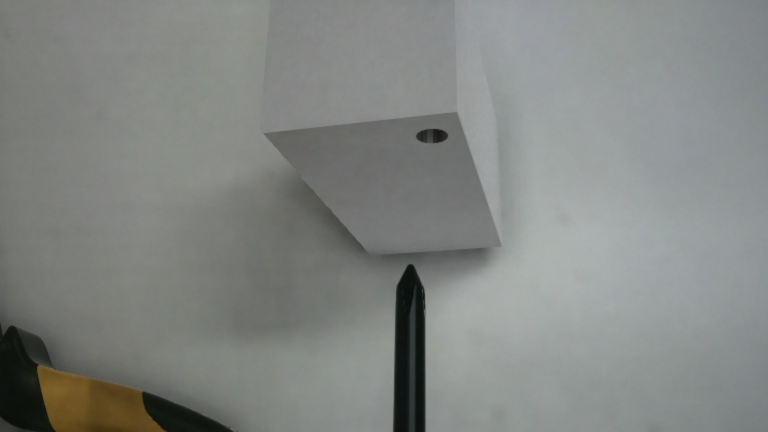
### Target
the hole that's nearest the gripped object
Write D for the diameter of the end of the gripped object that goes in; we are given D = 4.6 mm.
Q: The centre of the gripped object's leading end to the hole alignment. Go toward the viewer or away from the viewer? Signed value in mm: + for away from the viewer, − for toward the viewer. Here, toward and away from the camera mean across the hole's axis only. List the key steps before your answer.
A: Leading end at (410, 265), hole at (432, 136)
Gap along the axis ≈ 23.2 mm
Pushed straight in, it lands at (410, 130)
Its miss has a component of 6.0 px toward the viewer
Scale that way ≈ 2.74 px/mm
Offset = 6.0 / 2.74 = 2.2 mm
So: 2.2

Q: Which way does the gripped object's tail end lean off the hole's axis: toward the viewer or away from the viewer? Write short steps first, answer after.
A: If it were straight, the gripped object would be seen about 73° from end-on
It's seen about 68° from end-on
Its tail end leans 73 - 68 = 5° toward the viewer, so its leading end points away from the viewer
So: toward
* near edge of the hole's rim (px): (432, 128)
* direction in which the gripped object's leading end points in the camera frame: [0.03, -0.90, 0.43]
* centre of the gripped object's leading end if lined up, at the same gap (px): (433, 269)
